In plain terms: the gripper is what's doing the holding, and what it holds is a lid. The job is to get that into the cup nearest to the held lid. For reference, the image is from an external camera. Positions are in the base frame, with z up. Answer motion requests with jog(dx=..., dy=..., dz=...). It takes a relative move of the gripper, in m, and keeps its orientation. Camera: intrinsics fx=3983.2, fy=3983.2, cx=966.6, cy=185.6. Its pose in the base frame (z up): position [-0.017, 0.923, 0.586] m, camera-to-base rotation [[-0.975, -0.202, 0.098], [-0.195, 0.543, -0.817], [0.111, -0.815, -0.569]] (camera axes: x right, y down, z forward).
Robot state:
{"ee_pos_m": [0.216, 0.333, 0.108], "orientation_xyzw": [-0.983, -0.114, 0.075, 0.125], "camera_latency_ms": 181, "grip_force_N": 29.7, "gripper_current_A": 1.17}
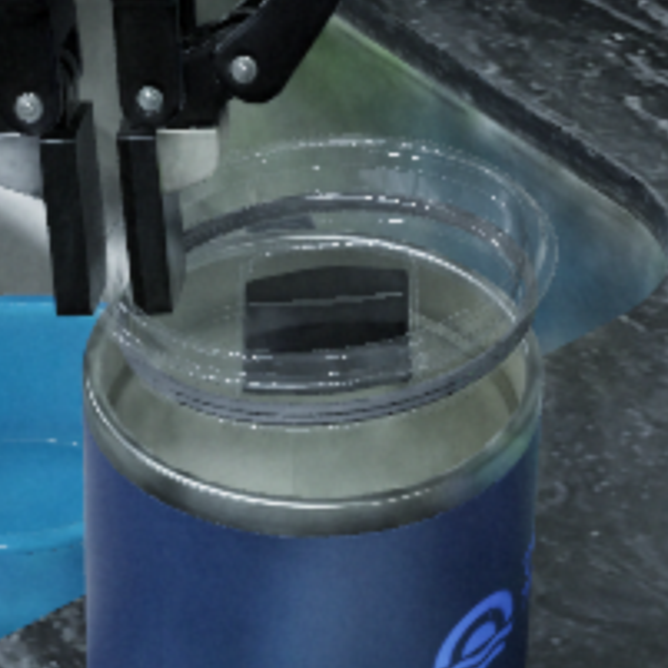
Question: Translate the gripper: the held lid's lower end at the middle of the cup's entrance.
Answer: jog(dx=0.002, dy=0.004, dz=-0.007)
